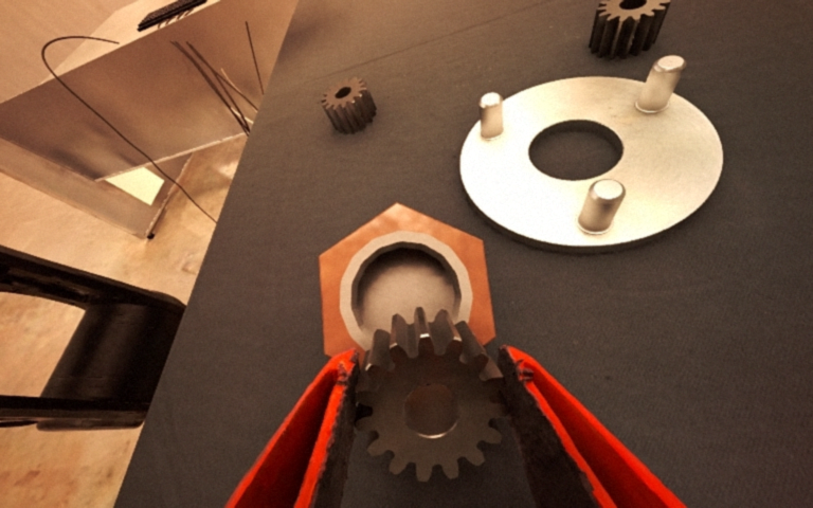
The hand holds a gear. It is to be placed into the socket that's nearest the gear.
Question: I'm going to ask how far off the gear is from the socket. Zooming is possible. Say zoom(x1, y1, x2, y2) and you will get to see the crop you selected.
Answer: zoom(180, 68, 620, 508)
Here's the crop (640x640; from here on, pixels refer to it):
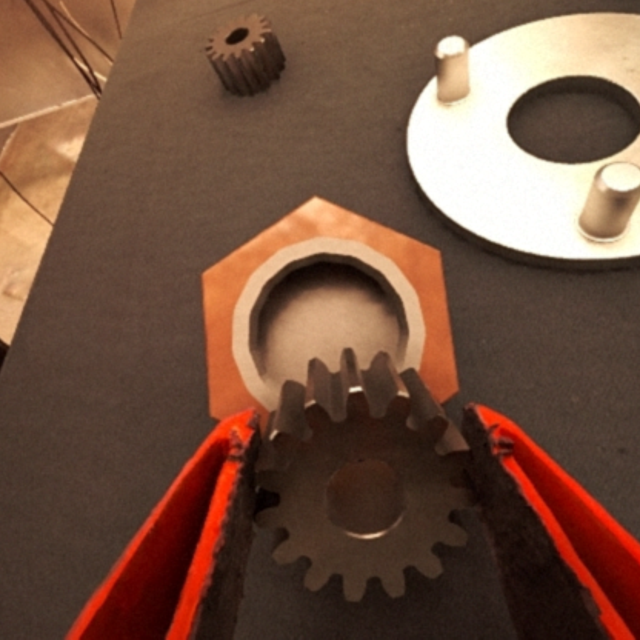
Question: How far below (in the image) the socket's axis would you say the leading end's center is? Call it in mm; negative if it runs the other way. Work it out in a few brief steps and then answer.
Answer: Leading end at x=355, y=432, socket at x=328, y=331
Gap along the axis ≈ 7.0 mm
Pushed straight in, it lands at x=353, y=425
Its miss has a component of 93.9 px down in the image
Scale that way ≈ 3.9 px/mm
Offset = 93.9 / 3.9 = 24.1 mm
=> 24.1
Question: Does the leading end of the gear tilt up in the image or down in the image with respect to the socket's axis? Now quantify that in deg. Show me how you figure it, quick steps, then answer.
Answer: Leading end at x=355, y=432
20 mm back along its center line: x=363, y=480
If it were straight, that would be at x=362, y=455
The difference has a component of 26.3 px down in the image
At about 5.35 px/mm, that's 26.3 / 5.35 = 4.9 mm
Its rear end leans asin(4.9 / 20) = 14° that way, so its leading end points up in the image
=> Up, 14 degrees
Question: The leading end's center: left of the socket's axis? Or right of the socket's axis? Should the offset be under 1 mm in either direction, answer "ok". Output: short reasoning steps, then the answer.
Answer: Leading end at x=355, y=432, socket at x=328, y=331
Gap along the axis ≈ 7.0 mm
Pushed straight in, it lands at x=353, y=425
Its miss has a component of 24.6 px right
Scale that way ≈ 3.8 px/mm
Offset = 24.6 / 3.8 = 6.5 mm
=> Right
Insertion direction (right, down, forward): [-0.01, 0.14, 0.99]
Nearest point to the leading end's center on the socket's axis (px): x=328, y=332
